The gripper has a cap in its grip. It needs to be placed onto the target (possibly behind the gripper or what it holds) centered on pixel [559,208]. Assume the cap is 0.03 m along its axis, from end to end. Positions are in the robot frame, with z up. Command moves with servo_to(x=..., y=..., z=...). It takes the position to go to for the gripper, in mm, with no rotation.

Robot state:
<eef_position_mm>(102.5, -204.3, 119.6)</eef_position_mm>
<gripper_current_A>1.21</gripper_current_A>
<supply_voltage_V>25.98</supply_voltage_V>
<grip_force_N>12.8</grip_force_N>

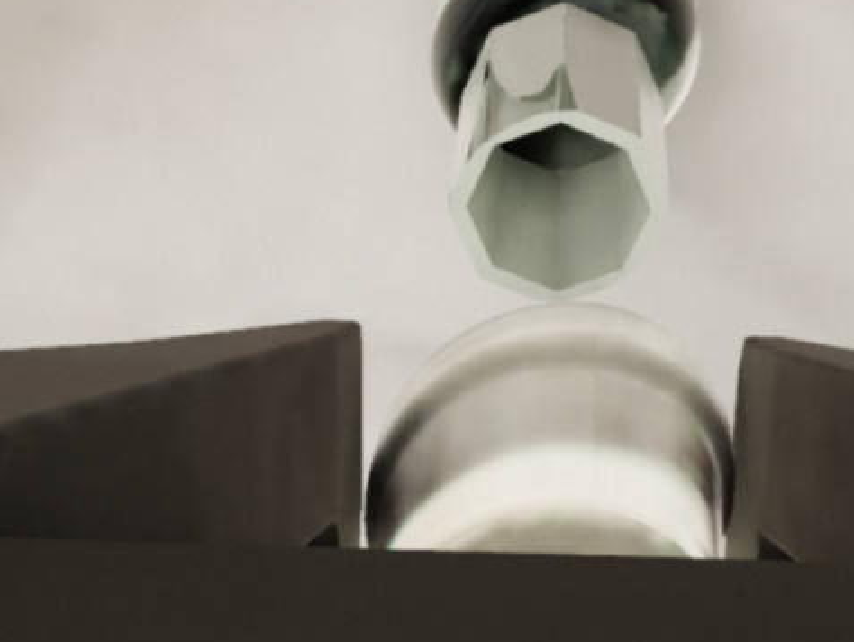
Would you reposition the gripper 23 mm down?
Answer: servo_to(x=102.5, y=-204.3, z=96.6)
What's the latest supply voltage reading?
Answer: 25.98 V
